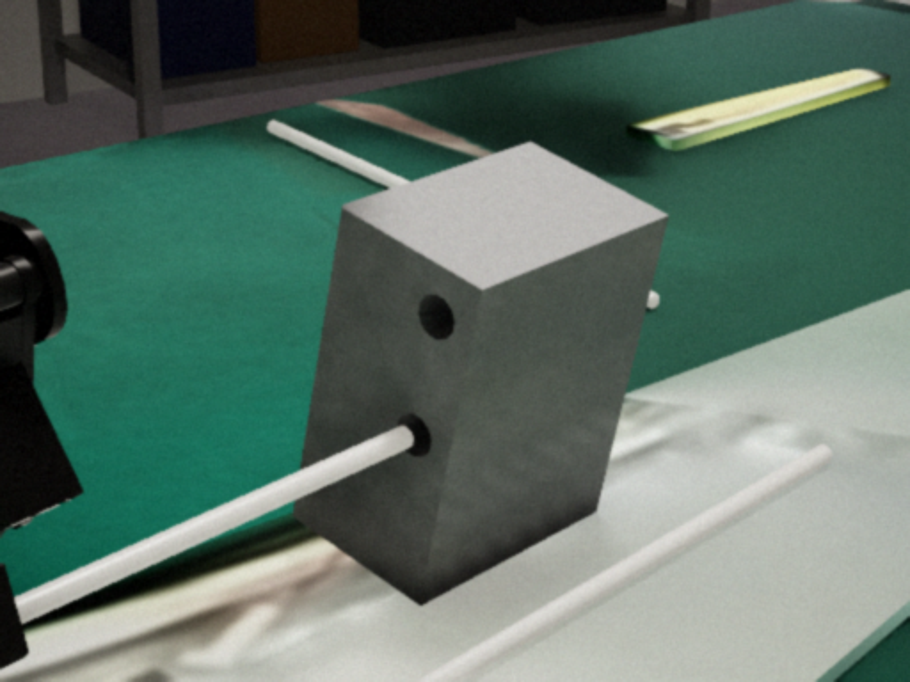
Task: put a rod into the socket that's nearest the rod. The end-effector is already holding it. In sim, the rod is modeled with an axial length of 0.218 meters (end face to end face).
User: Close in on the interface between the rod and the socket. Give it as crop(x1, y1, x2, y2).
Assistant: crop(310, 360, 490, 540)
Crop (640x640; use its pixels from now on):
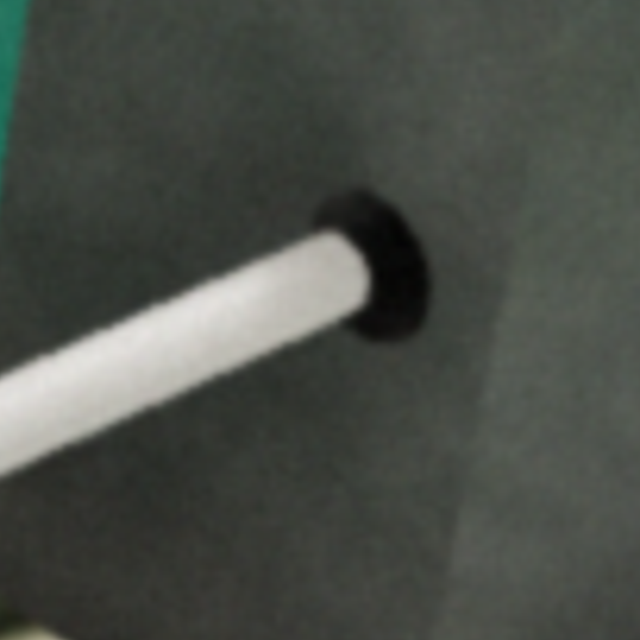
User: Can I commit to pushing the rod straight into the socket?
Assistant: No. Tilt the rod's tail end 3 degrees toward the camera, pivoting on its leading end. Then slide it straight in.
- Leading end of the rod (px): x=347, y=268
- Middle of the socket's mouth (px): x=369, y=266
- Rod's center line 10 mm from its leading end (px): x=218, y=326
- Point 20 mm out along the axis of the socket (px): x=122, y=380
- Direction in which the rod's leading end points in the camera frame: [0.70, -0.29, 0.65]
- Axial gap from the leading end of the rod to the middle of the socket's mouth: 2 mm
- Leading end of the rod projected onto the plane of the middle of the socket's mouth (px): x=366, y=259
